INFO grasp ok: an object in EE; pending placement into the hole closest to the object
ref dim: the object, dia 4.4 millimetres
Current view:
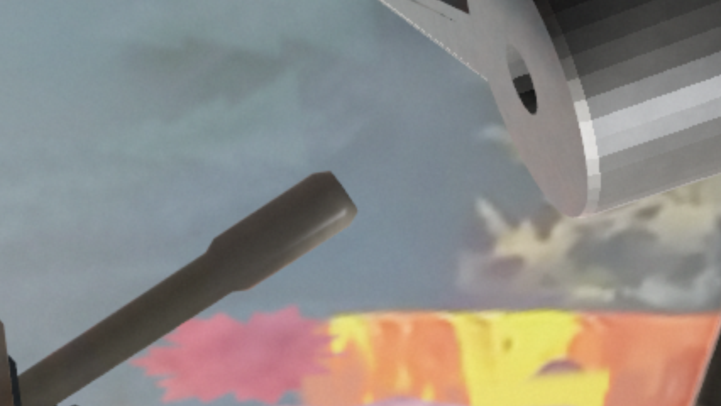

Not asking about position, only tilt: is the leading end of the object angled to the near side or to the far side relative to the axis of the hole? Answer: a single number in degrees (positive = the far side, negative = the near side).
2
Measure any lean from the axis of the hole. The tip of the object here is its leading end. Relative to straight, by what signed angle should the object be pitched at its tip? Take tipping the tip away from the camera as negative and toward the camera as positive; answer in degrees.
+2°
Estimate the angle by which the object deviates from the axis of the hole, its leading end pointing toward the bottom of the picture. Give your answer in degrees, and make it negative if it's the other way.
-14
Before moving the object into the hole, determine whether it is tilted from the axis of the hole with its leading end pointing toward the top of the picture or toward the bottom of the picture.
Up
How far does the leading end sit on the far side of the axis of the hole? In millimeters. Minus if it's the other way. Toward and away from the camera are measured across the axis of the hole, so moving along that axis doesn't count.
-1.7
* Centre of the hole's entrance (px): (521, 79)
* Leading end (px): (343, 190)
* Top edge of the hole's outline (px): (507, 42)
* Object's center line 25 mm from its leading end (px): (47, 383)
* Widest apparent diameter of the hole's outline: 75 px
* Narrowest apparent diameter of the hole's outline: 19 px
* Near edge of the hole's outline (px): (530, 74)
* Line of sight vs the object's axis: 86°
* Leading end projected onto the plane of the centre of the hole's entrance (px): (543, 120)
